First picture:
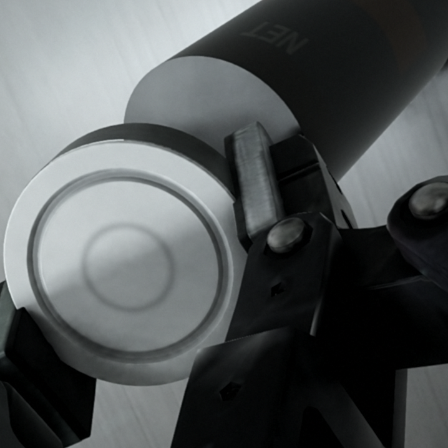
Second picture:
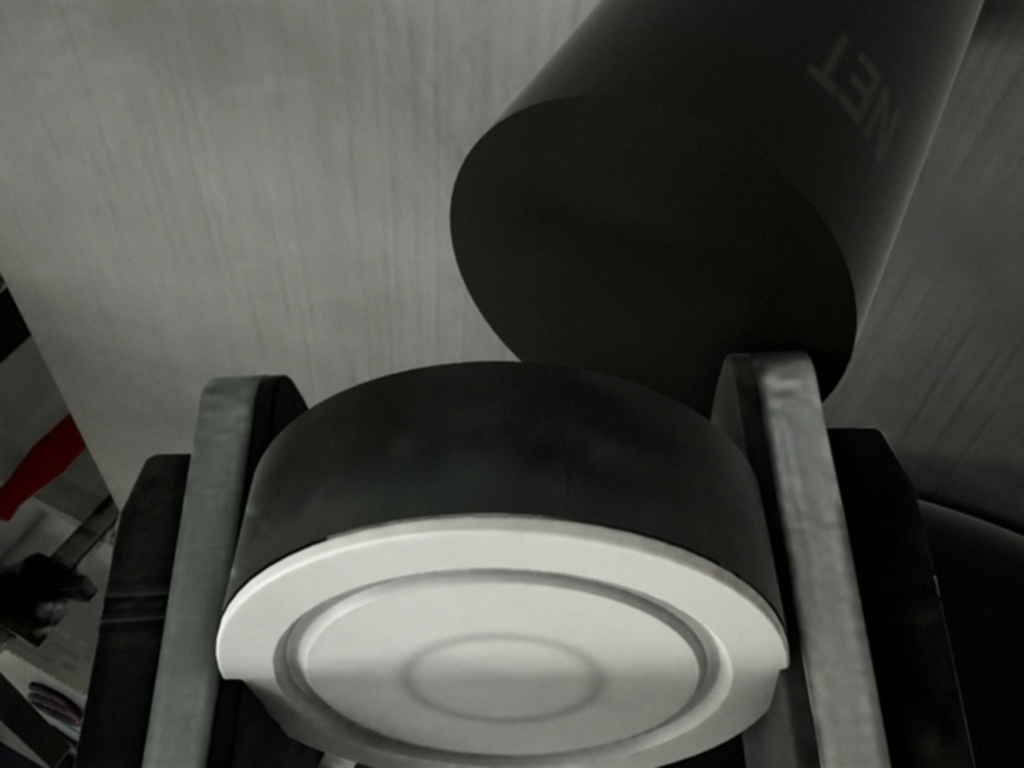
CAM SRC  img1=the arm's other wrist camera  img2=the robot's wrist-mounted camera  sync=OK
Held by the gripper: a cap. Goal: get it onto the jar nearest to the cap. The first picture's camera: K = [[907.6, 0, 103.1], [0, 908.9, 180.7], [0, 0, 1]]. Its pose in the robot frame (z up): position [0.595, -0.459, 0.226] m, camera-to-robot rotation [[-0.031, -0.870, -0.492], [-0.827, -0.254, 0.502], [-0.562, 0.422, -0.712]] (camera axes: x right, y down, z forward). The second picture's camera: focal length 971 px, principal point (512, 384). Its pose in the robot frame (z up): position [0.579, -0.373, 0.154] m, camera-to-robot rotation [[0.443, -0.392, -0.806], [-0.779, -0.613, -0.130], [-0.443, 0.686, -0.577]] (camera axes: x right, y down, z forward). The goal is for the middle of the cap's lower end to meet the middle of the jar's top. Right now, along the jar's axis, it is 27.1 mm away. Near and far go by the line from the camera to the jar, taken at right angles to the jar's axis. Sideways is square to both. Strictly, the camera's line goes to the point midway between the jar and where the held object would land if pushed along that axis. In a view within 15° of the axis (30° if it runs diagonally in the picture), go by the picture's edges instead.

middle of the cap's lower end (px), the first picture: (142, 241)
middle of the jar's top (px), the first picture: (211, 158)
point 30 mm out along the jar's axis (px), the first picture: (125, 232)
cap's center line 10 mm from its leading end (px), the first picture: (130, 262)
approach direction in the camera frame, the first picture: [0.56, -0.42, 0.71]
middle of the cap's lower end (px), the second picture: (506, 531)
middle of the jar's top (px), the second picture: (636, 292)
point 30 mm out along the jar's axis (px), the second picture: (491, 539)
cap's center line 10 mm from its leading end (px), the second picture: (503, 647)
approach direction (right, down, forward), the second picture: [0.44, -0.69, 0.58]
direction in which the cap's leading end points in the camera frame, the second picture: [0.02, -0.75, 0.66]
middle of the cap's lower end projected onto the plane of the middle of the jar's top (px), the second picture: (631, 315)
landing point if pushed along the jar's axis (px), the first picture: (218, 173)

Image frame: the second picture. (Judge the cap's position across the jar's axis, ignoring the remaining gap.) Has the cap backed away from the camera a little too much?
Yes

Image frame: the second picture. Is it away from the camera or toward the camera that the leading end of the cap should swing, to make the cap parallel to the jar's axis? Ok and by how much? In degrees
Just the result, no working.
toward, 8.6 degrees

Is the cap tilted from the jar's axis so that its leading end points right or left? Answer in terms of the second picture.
left

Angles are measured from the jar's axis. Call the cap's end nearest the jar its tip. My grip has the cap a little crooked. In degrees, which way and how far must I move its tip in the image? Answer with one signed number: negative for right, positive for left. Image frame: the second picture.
-23.9°

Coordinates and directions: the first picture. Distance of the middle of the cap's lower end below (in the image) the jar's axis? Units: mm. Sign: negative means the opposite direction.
2.9

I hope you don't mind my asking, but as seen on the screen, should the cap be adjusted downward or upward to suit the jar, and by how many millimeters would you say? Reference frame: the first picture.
Upward, 2.9 mm
